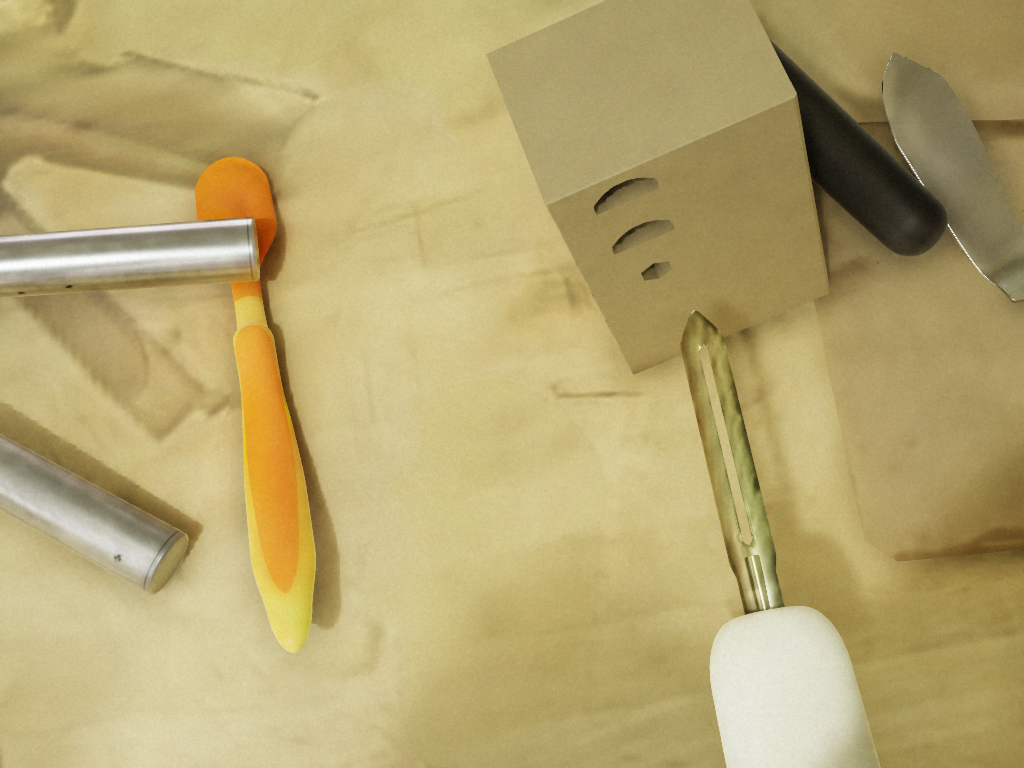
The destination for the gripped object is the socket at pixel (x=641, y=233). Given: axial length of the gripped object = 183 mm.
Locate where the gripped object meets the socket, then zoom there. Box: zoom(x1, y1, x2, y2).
zoom(530, 100, 910, 480)
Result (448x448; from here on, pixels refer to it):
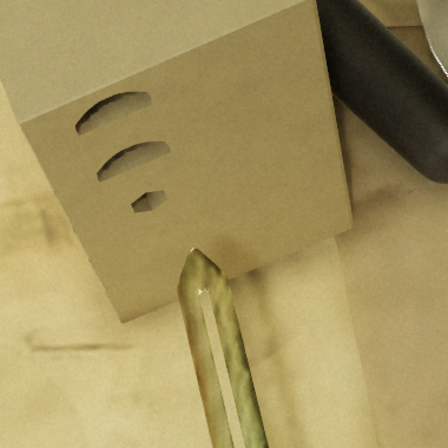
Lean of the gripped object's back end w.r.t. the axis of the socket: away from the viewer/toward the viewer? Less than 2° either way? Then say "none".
none
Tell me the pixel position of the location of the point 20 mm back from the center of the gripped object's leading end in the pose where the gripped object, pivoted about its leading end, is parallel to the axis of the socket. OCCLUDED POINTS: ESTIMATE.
[232, 338]
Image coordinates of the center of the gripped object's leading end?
[193, 248]
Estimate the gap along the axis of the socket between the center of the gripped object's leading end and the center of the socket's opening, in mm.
27 mm
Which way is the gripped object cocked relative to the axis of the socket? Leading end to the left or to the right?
right
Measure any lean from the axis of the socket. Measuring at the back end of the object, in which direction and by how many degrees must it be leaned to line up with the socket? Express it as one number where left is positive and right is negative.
-9°
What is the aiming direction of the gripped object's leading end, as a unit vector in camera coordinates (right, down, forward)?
[-0.16, -0.91, 0.39]
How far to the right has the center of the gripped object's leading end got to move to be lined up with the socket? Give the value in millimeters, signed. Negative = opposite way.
-4
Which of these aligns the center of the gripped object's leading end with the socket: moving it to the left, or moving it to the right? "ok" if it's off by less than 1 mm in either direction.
left
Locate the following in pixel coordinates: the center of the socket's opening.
[131, 157]
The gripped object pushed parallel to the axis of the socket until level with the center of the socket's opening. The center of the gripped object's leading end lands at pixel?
[143, 132]
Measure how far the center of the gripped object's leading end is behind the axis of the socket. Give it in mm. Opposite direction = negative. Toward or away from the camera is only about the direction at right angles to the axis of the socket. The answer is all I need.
-7
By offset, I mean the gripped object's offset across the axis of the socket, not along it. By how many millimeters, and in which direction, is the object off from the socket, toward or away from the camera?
7 mm toward the camera
